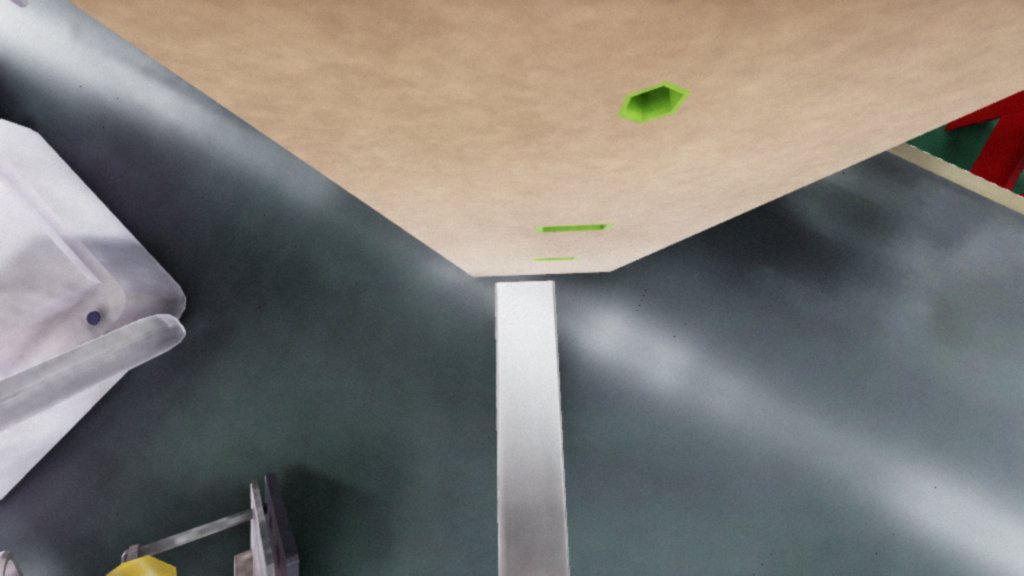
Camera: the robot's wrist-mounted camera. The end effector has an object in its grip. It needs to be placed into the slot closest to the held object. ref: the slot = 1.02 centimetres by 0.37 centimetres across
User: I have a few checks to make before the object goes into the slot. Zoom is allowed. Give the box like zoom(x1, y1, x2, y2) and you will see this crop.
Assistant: zoom(290, 140, 650, 500)
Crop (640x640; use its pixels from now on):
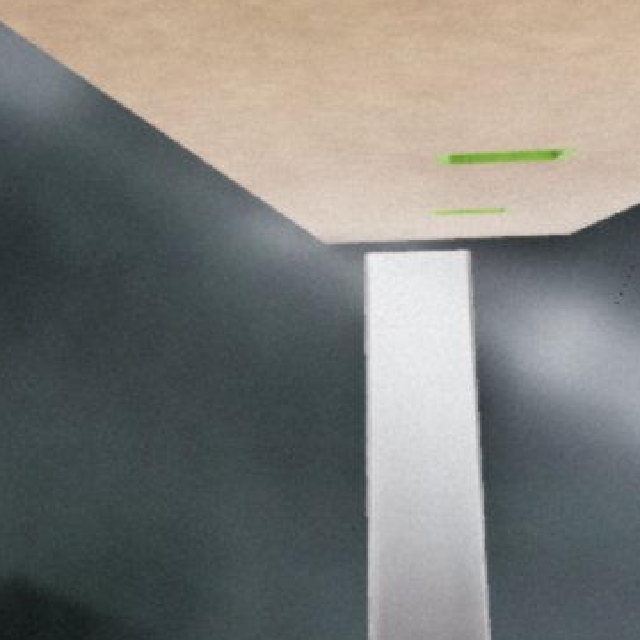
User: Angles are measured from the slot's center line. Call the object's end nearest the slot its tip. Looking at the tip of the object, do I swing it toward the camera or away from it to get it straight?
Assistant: Toward
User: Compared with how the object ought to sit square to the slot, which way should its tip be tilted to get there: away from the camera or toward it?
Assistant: Toward it
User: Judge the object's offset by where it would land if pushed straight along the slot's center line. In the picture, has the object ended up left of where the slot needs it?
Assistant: Yes
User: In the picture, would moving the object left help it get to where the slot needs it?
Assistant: No
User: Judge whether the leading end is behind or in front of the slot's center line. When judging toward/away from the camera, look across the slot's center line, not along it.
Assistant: In front
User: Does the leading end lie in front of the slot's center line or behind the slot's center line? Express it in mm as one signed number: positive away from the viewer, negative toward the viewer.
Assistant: -7
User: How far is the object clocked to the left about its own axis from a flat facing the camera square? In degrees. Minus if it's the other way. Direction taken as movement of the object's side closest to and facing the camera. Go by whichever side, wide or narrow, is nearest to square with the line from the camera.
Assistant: 2
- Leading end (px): (417, 253)
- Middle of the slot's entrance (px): (504, 157)
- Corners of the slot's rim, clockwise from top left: (450, 154), (565, 149), (555, 159), (447, 163)
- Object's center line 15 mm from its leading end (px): (422, 443)
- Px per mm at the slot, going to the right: 11.1
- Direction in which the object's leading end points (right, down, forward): [-0.02, -0.99, 0.12]
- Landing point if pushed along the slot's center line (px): (413, 143)
